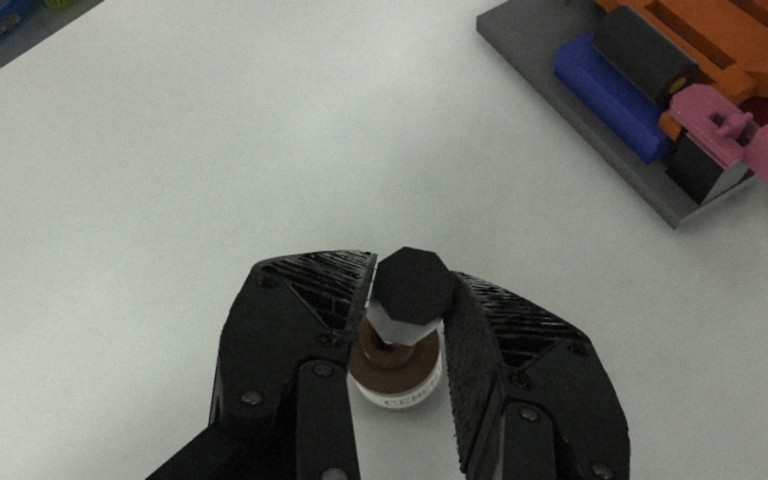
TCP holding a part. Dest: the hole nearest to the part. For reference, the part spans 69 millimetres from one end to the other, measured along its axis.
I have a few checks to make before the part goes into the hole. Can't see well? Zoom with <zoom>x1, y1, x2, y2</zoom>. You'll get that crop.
<zoom>330, 280, 440, 390</zoom>
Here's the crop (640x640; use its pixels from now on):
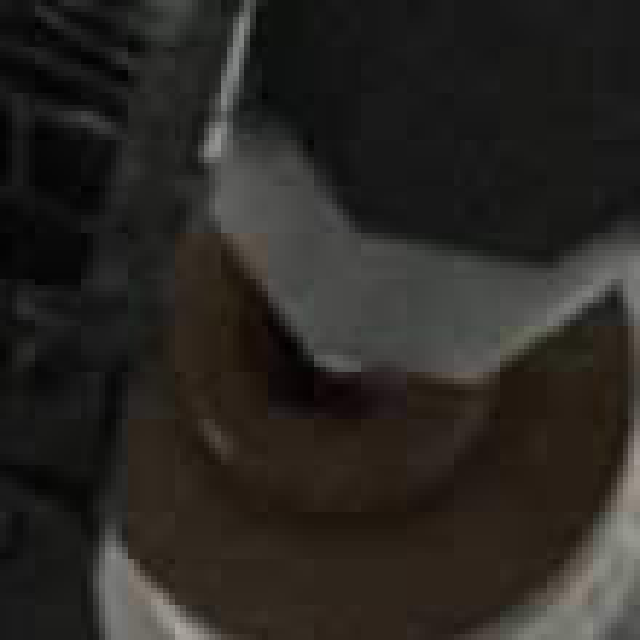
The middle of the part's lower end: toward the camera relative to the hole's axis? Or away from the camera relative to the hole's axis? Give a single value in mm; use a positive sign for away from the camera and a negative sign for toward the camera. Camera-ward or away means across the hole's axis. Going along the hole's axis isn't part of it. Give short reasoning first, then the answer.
Leading end at (339, 346), hole at (332, 313)
Gap along the axis ≈ 0.8 mm
Pushed straight in, it lands at (341, 350)
Its miss has a component of 37.3 px toward the camera
Scale that way ≈ 14.24 px/mm
Offset = 37.3 / 14.24 = 2.6 mm
So: -2.6
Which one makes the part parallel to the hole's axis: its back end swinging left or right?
left
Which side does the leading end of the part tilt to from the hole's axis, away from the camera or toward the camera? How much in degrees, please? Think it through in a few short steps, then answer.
Leading end at (339, 346)
50 mm back along its center line: (437, 140)
If it were straight, that would be at (241, 47)
The difference has a component of 140.5 px toward the camera
At about 17.27 px/mm, that's 140.5 / 17.27 = 8.1 mm
Its back end leans asin(8.1 / 50) = 9° that way, so its leading end points away from the camera
So: 9° away
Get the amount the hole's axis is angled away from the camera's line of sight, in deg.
20
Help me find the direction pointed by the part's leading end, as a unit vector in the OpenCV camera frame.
[-0.10, 0.37, 0.92]
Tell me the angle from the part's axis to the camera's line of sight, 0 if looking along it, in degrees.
14
